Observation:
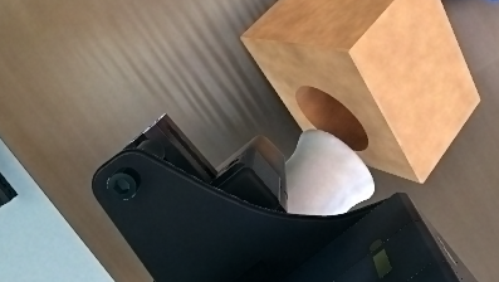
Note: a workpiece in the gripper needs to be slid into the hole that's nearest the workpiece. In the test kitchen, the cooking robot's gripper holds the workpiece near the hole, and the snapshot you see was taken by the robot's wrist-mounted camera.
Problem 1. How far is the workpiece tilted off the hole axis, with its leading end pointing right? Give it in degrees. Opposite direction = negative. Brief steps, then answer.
Leading end at (337, 163)
20 mm back along its center line: (296, 208)
If it were straight, that would be at (298, 211)
The difference has a component of 3.2 px left
At about 3.33 px/mm, that's 3.2 / 3.33 = 1.0 mm
Its back end leans asin(1.0 / 20) = 3° that way, so its leading end points right
Answer: 3
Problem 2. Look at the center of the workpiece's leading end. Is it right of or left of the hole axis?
right
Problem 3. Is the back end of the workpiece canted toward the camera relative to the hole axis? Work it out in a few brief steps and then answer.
Leading end at (337, 163)
20 mm back along its center line: (296, 208)
If it were straight, that would be at (298, 211)
The difference has a component of 1.3 px toward the camera
At about 0.78 px/mm, that's 1.3 / 0.78 = 1.7 mm
Its back end leans asin(1.7 / 20) = 5° that way, so its leading end points away from the camera
Answer: yes
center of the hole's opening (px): (330, 119)
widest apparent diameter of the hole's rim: 91 px
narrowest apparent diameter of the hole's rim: 36 px
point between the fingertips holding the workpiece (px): (282, 220)
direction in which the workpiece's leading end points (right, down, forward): [0.62, -0.61, 0.50]
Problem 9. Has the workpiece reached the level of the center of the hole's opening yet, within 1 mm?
no
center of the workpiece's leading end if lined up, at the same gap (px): (311, 141)
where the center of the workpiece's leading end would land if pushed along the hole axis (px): (355, 140)
